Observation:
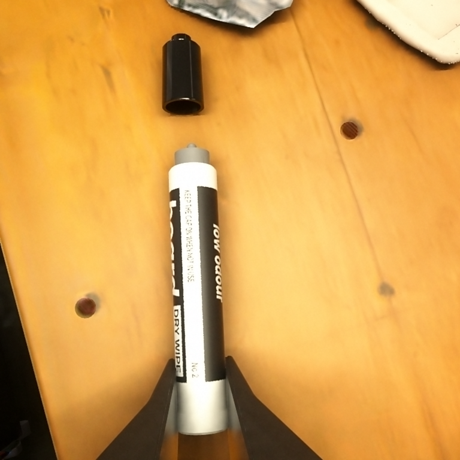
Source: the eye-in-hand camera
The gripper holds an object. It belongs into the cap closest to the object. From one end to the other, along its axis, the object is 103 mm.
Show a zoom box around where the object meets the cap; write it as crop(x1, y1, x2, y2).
crop(70, 60, 300, 290)
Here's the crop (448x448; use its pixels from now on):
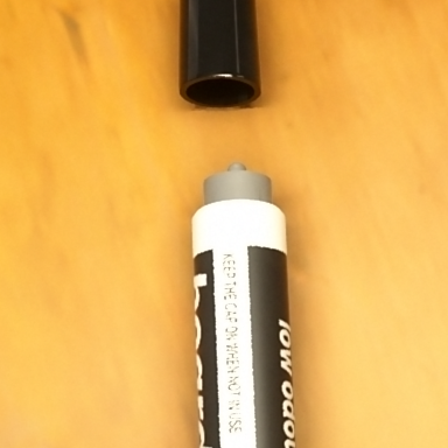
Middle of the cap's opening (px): (220, 92)
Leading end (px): (236, 162)
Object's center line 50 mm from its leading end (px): (247, 417)
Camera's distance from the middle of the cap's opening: 19.7 cm
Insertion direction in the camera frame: [-0.04, -0.99, 0.12]
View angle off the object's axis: 68°
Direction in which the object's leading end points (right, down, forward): [-0.05, -0.98, 0.20]
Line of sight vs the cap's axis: 68°
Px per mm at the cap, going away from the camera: 1.9
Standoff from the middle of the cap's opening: 17.3 mm
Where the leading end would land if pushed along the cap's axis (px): (234, 77)
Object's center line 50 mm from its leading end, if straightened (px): (244, 418)
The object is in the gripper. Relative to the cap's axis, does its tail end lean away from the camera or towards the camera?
Towards
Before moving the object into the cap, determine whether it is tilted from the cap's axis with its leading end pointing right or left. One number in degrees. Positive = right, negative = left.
0
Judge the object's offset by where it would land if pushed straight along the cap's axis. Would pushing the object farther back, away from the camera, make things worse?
No
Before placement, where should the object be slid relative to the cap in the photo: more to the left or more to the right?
It should be slid more to the left.
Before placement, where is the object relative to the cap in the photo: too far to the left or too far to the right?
It's too far to the right.
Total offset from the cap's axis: 7.9 mm
